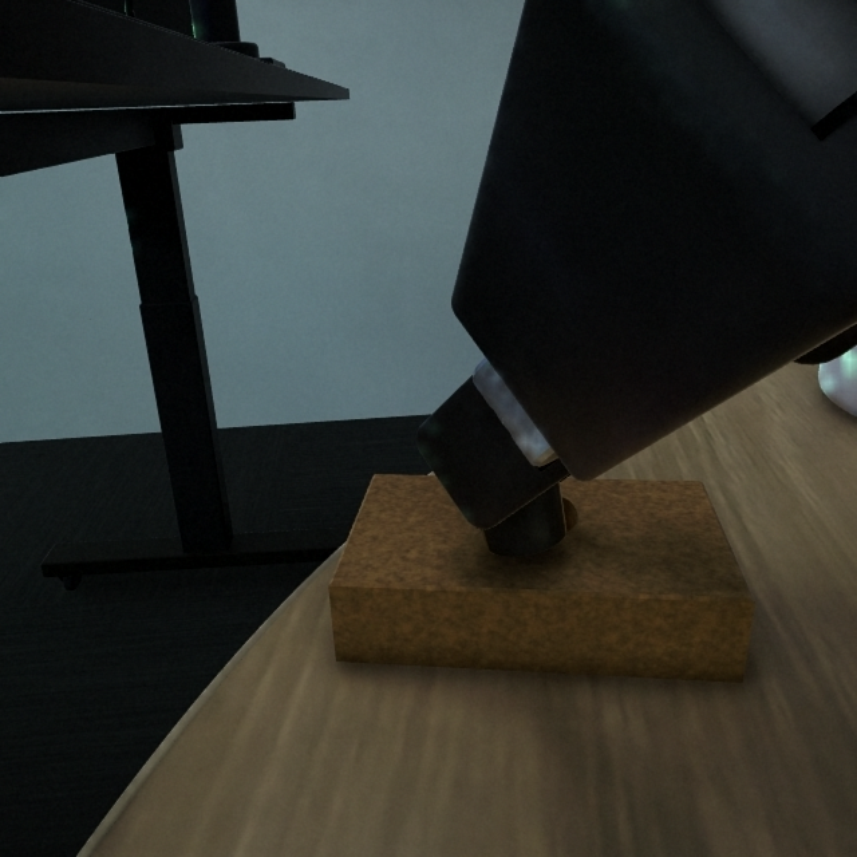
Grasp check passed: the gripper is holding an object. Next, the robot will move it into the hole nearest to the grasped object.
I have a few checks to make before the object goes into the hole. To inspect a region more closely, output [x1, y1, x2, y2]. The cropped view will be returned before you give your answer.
[430, 420, 670, 660]
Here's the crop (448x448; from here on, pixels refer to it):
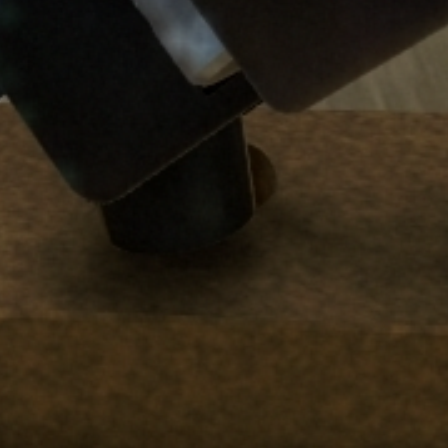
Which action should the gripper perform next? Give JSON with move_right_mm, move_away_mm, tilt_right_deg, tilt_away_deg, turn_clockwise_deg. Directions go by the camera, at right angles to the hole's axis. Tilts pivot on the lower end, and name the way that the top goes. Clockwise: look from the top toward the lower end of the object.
{"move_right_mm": -0.7, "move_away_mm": 15.4, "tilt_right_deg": 12, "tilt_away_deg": -8, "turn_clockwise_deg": 0}
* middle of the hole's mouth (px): [174, 173]
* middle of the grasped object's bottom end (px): [180, 221]
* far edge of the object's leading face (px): [182, 191]
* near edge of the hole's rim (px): [173, 228]
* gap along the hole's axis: 3.1 mm
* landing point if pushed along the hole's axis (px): [180, 247]
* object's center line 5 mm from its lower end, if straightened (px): [181, 178]
